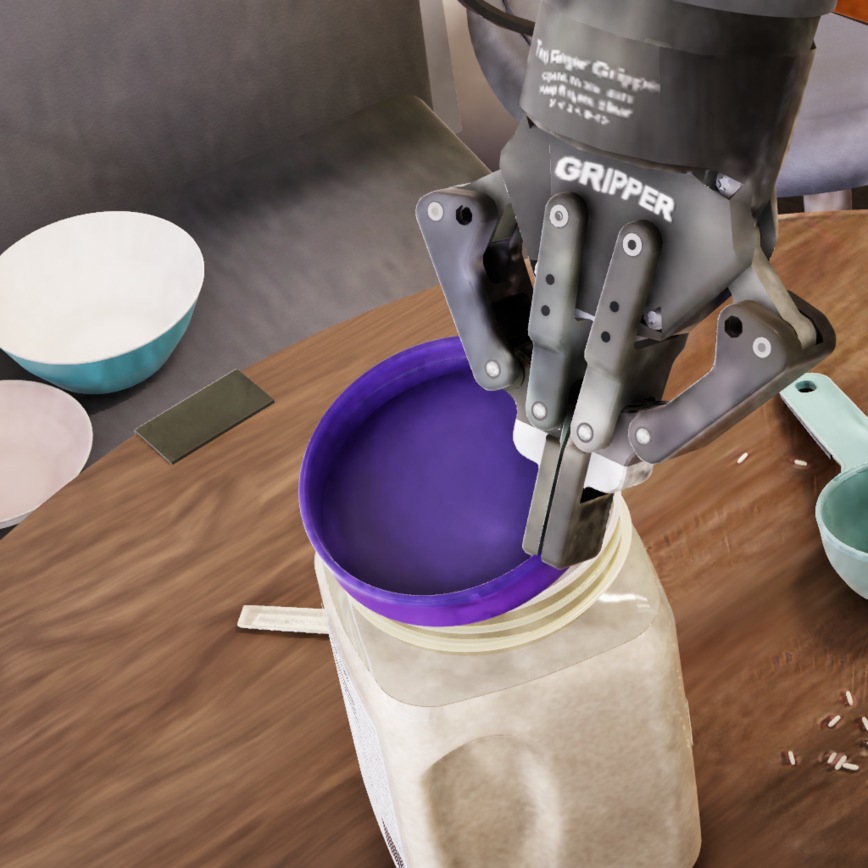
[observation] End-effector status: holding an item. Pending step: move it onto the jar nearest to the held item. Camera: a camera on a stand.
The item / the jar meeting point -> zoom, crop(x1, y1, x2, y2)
crop(190, 260, 700, 770)
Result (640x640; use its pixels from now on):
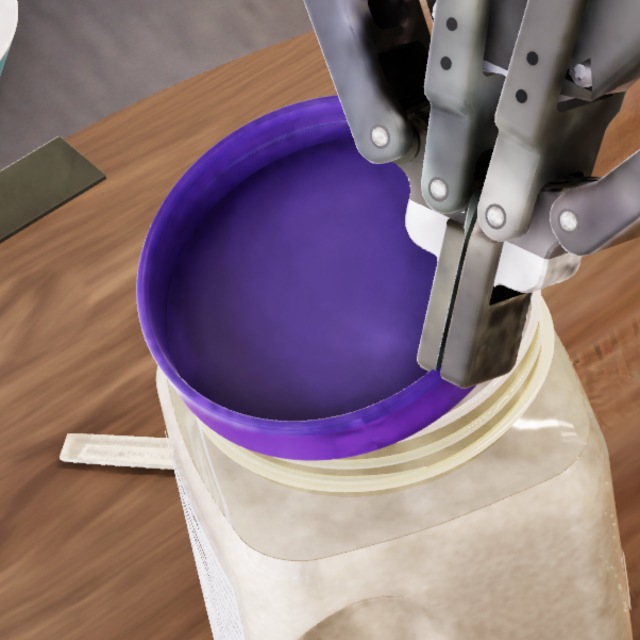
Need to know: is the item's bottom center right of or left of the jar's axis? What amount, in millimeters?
3.7 mm left
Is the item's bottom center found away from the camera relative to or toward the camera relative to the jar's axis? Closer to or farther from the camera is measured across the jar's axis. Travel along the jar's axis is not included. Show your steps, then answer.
Bottom at (341, 294), jar at (360, 310)
Gap along the axis ≈ 13.8 mm
Pushed straight on, it lands at (348, 334)
Its miss has a component of 22.5 px toward the camera
Scale that way ≈ 2.89 px/mm
Offset = 22.5 / 2.89 = 7.8 mm
Answer: toward
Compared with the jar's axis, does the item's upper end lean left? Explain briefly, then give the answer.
Bottom at (341, 294)
10 mm back along its center line: (329, 271)
If it were straight, that would be at (336, 264)
The difference has a component of 7.5 px left
At about 4.22 px/mm, that's 7.5 / 4.22 = 1.8 mm
Its upper end leans asin(1.8 / 10) = 10° that way, so its bottom points right
Answer: yes
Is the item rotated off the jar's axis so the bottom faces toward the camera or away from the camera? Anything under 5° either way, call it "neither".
away
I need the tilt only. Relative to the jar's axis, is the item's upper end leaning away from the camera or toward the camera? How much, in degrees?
10° toward
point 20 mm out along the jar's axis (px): (349, 251)
